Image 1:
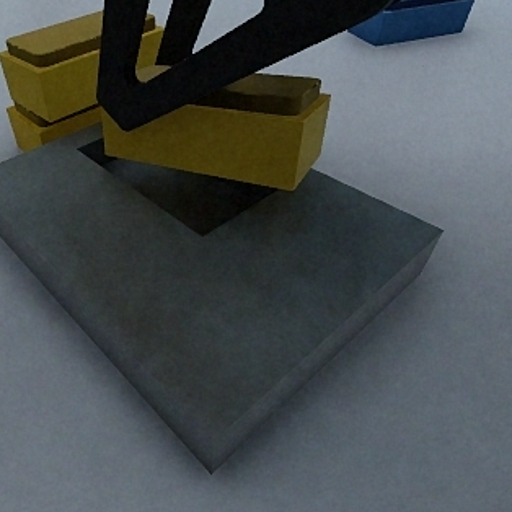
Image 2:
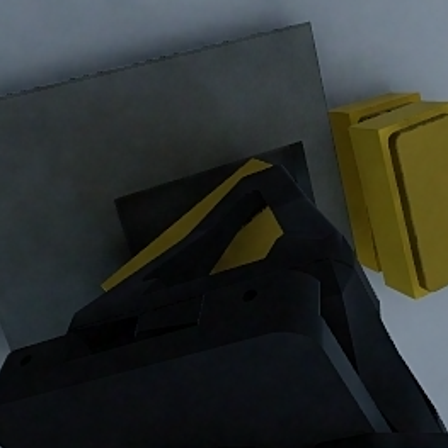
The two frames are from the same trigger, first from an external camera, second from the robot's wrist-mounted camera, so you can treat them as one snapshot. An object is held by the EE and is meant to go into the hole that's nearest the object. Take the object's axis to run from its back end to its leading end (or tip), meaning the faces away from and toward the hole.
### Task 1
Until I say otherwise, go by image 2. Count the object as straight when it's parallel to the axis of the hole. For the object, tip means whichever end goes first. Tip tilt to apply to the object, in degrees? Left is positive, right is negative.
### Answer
-9°

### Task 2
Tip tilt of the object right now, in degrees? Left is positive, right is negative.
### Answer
+9°

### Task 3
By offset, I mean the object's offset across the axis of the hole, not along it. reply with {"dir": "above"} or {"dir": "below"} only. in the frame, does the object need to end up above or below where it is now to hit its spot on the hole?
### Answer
{"dir": "above"}

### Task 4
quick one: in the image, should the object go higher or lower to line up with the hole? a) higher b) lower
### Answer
a

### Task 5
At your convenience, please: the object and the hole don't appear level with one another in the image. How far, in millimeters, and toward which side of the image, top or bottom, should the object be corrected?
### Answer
Toward the top, 9 mm

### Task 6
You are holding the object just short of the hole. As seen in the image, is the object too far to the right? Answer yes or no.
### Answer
No

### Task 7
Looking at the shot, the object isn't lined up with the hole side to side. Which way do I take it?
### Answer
Right

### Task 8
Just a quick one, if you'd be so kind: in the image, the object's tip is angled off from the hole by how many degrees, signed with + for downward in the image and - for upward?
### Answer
-6°

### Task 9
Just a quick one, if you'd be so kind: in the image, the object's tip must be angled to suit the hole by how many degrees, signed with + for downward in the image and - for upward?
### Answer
+6°

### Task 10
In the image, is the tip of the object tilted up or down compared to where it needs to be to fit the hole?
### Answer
up

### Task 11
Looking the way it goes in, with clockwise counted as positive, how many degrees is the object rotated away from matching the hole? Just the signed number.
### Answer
-21

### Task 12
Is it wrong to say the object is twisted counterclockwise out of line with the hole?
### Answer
No
